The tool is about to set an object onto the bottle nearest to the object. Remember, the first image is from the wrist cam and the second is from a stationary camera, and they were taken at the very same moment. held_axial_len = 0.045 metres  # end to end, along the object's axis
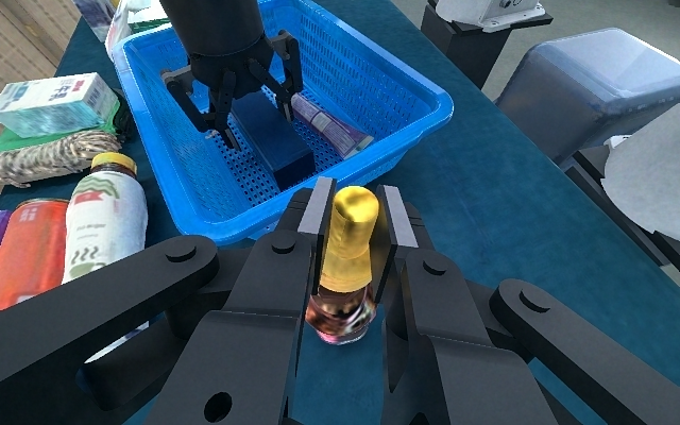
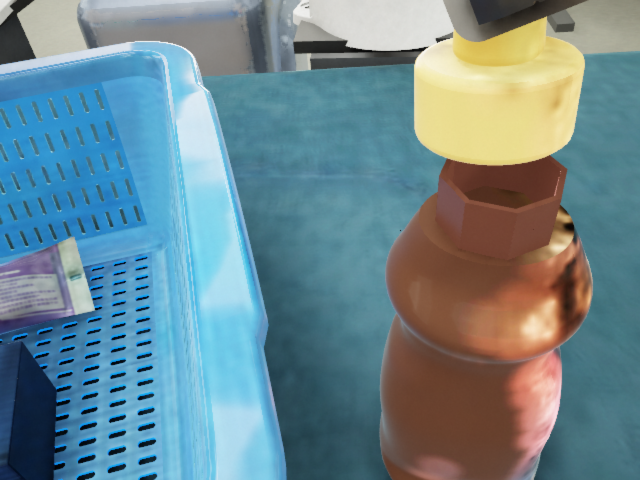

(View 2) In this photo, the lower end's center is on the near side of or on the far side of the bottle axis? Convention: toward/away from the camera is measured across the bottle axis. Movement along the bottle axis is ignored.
far side
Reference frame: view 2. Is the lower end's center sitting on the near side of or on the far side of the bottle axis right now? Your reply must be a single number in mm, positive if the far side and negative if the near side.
3.7
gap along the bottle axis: 8.3 mm
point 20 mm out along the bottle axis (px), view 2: (517, 96)
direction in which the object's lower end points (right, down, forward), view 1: [-0.10, 0.55, 0.83]
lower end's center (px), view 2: (490, 132)
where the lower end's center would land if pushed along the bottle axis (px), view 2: (486, 161)
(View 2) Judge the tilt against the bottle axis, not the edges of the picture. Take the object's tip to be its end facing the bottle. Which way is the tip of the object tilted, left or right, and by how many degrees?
Right, 4 degrees
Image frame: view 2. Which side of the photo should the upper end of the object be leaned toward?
The right.
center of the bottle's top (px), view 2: (503, 172)
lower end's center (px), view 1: (342, 256)
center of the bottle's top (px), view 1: (335, 270)
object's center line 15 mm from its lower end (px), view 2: (495, 69)
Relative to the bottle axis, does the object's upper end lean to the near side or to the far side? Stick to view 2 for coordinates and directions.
far side
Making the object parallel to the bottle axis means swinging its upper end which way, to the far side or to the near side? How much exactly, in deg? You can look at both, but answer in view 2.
near side, 7°
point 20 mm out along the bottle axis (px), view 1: (334, 257)
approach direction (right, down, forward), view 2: [0.08, 0.73, 0.68]
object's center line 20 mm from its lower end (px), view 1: (347, 237)
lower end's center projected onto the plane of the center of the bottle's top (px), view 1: (342, 262)
